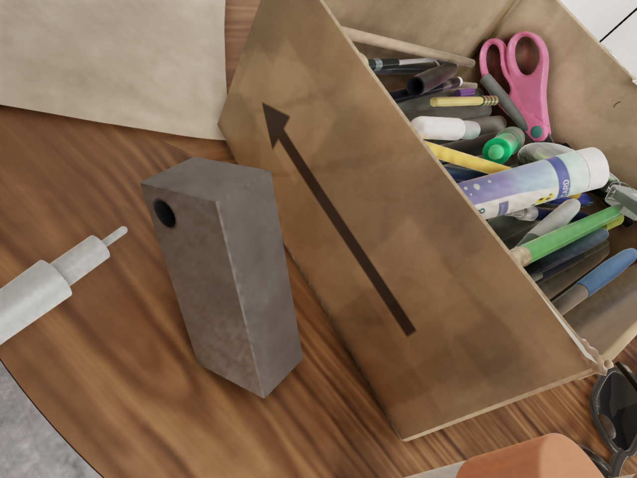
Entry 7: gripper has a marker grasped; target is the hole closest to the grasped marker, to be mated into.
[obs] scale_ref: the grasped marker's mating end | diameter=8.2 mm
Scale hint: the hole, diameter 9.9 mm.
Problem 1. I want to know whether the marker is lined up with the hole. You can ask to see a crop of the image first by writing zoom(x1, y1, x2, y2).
zoom(20, 140, 210, 330)
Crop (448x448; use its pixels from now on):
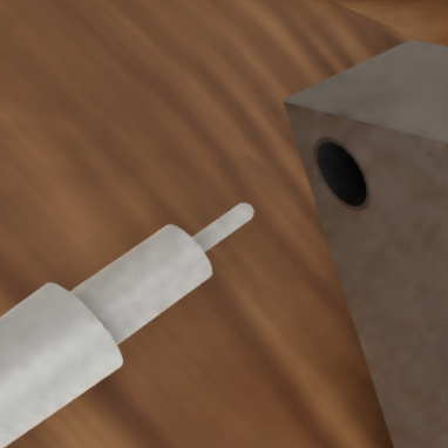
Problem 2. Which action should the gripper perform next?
Swing the marker's back end 7 deg toward the top of the picture and 3 deg nearer to the camera, pivoting on its leading end. Shift the marker 2 mm toward the bottom of the picture and 3 mm nearer to the camera. Then slide it straight in.
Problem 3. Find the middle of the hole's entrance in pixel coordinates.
(341, 174)
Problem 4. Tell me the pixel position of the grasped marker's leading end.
(251, 206)
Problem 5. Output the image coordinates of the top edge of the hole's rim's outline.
(322, 142)
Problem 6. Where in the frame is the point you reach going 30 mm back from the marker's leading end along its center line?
(48, 350)
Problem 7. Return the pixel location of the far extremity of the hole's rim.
(326, 182)
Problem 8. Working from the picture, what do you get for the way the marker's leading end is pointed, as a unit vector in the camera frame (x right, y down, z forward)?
[0.55, -0.57, 0.60]
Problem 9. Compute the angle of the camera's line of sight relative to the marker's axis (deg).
68 deg
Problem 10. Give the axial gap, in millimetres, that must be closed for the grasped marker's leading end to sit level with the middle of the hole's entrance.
12 mm
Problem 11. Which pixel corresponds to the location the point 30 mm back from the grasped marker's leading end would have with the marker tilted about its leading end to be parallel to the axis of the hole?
(31, 323)
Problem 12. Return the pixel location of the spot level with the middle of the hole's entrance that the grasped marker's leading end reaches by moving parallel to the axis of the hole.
(324, 168)
